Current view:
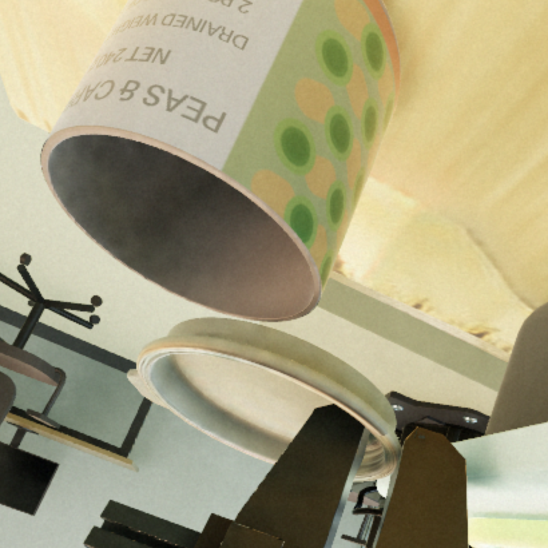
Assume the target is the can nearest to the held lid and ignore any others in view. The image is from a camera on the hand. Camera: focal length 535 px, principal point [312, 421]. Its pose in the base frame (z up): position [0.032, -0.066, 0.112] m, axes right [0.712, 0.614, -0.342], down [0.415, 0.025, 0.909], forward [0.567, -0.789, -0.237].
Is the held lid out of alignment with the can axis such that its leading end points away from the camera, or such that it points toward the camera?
Away

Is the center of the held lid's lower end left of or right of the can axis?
Right

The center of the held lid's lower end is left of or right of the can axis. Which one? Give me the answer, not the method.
Right

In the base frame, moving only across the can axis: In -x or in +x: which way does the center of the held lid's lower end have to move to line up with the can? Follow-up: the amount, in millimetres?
-x, 34.1 mm

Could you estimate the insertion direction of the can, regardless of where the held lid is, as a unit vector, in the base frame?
[0.00, 0.00, -1.00]

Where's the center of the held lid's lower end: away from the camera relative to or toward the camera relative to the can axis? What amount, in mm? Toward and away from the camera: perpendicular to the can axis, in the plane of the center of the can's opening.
Away, 11.2 mm

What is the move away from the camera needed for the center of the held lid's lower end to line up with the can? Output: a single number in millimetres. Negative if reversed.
-11.2

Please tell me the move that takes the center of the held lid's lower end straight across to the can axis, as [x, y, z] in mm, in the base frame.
[-34.1, -2.7, 0.0]
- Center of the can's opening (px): [186, 246]
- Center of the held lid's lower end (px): [279, 391]
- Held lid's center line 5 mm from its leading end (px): [272, 409]
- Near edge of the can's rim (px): [195, 164]
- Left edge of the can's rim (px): [50, 180]
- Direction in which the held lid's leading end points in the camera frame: [0.33, -0.87, 0.35]

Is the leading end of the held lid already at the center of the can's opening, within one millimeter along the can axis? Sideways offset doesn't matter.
No
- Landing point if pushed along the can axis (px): [306, 325]
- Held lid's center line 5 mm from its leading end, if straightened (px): [272, 409]
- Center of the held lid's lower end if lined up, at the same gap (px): [151, 319]
